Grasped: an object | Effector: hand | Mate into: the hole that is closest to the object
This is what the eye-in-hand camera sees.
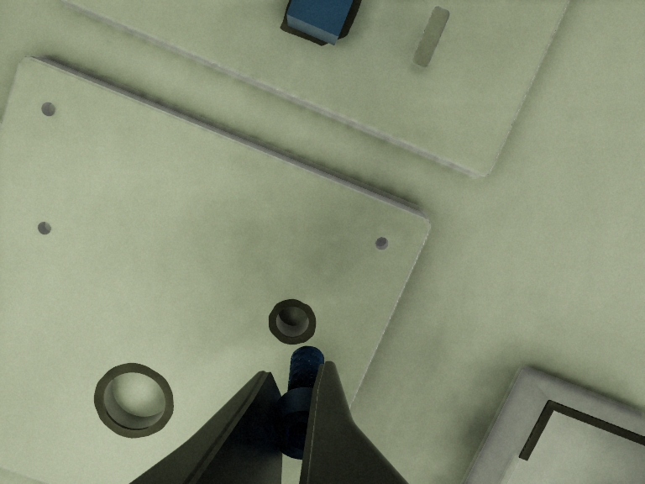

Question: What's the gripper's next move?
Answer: Tilt the object's back end 11 deg toward the viewer, pivoting on its leading end. Shift the object 4.7 mm to the left and 4.9 mm toward the viewer. Then slide it straight in.
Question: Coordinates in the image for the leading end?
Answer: [307, 358]
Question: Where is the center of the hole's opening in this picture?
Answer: [292, 322]
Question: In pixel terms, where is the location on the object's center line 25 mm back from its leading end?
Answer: [303, 425]
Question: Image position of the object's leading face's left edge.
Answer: [290, 357]
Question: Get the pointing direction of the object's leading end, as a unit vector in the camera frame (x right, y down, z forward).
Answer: [0.01, -0.38, 0.92]
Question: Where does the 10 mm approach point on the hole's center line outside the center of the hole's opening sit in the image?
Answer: [290, 335]
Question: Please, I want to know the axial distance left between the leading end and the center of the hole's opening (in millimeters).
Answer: 12.2 mm
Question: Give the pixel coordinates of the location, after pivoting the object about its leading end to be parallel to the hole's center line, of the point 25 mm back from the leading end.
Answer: [305, 405]
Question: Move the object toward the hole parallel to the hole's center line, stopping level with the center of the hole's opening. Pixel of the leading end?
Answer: [308, 341]
